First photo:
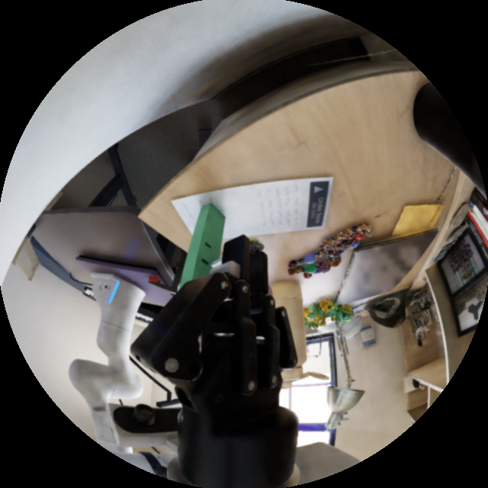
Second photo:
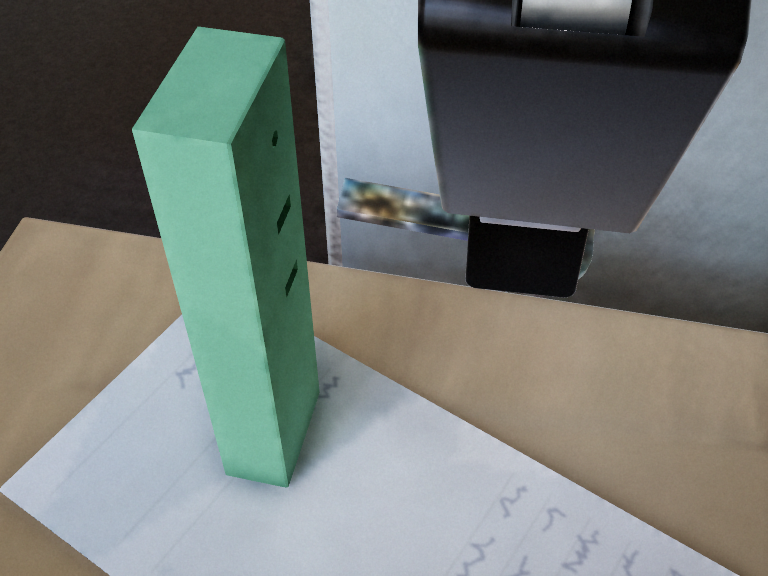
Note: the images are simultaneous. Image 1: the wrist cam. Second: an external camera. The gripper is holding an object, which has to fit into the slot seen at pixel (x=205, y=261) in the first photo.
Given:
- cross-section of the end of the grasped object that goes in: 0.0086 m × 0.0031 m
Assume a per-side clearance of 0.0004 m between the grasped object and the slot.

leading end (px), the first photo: [213, 265]
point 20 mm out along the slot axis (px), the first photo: [219, 256]
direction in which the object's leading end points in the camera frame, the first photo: [-0.80, 0.42, 0.43]
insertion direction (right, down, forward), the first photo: [-0.83, 0.32, 0.45]
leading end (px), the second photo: [340, 197]
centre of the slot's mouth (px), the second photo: [284, 214]
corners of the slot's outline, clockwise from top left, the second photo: [289, 193], [290, 206], [278, 235], [276, 222]
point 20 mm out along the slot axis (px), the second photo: [372, 228]
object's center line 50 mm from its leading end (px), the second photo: [575, 240]
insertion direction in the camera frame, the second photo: [-0.97, -0.17, 0.15]
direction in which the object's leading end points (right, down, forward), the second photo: [-0.98, -0.18, 0.03]
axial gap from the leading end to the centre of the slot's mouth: 13.3 mm
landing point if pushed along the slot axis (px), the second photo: [279, 187]
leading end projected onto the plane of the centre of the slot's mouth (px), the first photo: [204, 269]
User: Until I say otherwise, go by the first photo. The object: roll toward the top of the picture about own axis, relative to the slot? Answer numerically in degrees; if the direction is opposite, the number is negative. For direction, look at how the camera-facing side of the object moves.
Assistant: -10
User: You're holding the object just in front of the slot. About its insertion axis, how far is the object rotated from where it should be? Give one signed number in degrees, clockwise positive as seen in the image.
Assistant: -10°
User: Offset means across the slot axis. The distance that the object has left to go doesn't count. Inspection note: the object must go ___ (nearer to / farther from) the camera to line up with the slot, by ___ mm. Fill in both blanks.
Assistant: Farther from, 5.1 mm
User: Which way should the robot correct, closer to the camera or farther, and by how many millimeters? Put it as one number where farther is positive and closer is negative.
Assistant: +5.1 mm
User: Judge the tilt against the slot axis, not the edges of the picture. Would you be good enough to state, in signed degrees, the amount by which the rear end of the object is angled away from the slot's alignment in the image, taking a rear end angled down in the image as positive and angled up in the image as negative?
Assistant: -6°
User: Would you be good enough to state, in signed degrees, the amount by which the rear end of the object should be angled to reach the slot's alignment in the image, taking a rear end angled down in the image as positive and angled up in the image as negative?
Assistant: +6°
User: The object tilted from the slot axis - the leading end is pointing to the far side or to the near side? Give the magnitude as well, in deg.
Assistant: near side, 1°
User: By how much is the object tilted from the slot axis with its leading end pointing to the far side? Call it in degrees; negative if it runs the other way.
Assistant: -1
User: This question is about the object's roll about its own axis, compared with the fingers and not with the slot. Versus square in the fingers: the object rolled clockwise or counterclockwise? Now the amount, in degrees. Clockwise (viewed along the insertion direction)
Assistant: counterclockwise, 9°
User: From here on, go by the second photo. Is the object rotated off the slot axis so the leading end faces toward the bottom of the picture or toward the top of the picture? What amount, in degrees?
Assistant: up, 1°
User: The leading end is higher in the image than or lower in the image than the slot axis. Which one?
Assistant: higher
